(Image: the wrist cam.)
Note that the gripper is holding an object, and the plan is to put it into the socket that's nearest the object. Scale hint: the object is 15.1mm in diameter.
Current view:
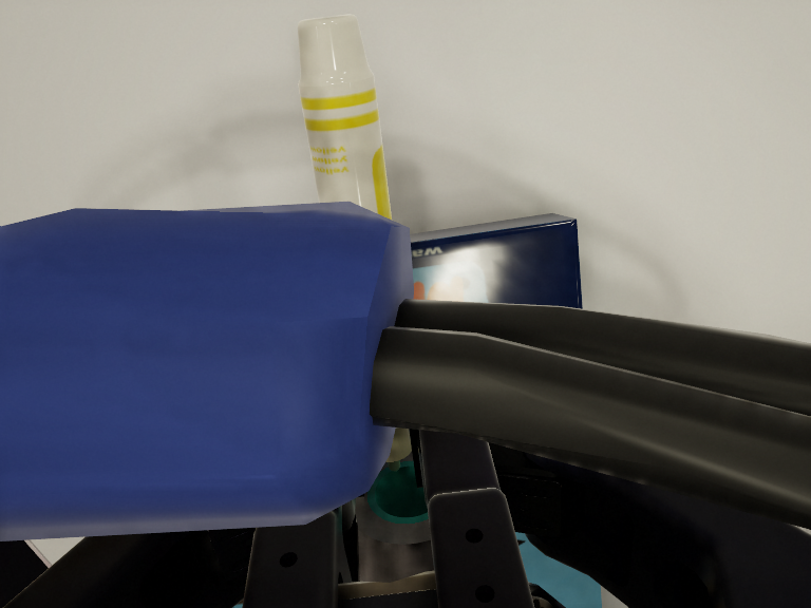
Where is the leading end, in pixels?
(394, 469)
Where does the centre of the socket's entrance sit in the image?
(409, 490)
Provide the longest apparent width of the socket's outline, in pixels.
69
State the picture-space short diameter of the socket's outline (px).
51
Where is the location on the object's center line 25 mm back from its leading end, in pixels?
(383, 394)
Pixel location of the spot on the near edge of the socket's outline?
(413, 516)
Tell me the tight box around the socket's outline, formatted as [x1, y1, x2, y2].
[375, 465, 443, 517]
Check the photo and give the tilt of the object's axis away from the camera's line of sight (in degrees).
48
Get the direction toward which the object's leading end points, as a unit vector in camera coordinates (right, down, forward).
[0.11, 0.88, 0.45]
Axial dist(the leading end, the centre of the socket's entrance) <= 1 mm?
Yes
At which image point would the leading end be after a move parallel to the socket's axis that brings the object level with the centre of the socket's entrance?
(394, 470)
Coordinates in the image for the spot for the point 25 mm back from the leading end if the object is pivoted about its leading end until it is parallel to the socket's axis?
(383, 395)
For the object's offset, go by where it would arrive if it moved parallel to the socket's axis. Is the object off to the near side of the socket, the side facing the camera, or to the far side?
far
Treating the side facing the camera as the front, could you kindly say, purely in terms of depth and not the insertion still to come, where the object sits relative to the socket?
Behind it
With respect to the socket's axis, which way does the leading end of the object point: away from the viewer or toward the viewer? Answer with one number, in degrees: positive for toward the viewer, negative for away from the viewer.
1
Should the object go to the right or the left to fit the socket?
It should go to the right.
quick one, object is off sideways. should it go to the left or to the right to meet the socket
to the right
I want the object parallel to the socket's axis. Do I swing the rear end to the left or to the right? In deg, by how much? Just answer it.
0°
